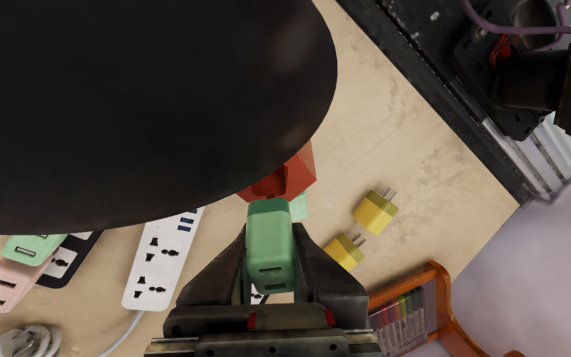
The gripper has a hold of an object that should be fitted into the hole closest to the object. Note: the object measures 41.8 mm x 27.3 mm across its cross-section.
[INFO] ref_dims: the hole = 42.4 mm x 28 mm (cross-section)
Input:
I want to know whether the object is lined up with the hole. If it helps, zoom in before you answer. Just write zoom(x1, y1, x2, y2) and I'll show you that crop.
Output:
zoom(150, 130, 350, 330)
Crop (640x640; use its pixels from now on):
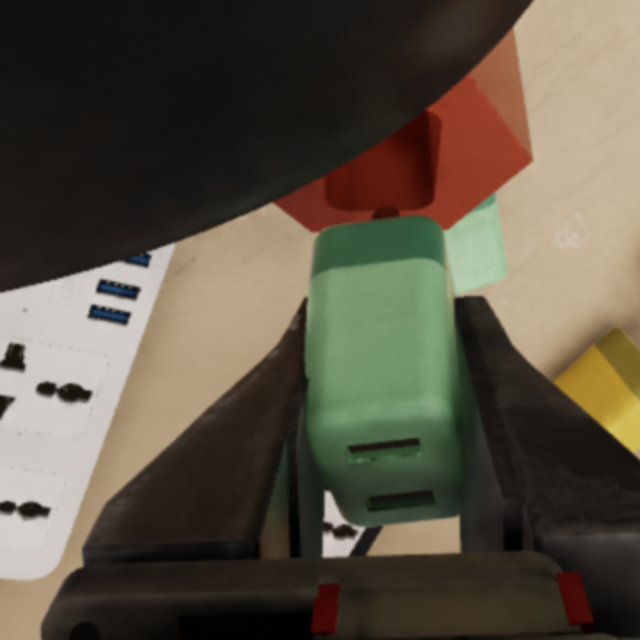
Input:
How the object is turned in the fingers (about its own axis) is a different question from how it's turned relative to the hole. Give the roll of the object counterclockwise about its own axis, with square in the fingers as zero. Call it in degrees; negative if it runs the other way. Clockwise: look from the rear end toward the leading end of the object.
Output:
8.9
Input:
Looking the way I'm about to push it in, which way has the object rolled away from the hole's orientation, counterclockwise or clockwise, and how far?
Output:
Counterclockwise, 10.5°.
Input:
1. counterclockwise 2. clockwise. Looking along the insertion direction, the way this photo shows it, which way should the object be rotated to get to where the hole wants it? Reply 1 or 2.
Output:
2
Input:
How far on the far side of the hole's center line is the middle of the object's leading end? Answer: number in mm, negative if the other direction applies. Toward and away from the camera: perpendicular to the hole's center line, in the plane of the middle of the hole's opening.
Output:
4
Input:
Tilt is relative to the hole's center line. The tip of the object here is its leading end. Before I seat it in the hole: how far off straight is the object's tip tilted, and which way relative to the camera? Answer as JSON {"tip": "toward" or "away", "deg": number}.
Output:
{"tip": "away", "deg": 13.7}
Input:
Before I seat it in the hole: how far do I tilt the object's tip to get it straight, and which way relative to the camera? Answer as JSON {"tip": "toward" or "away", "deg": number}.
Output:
{"tip": "toward", "deg": 13.7}
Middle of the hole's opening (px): [380, 164]
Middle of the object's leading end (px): [390, 227]
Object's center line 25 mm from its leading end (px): [391, 312]
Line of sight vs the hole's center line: 54.9°
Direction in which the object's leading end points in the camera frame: [-0.04, -0.65, 0.76]
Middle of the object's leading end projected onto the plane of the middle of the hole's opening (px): [389, 172]
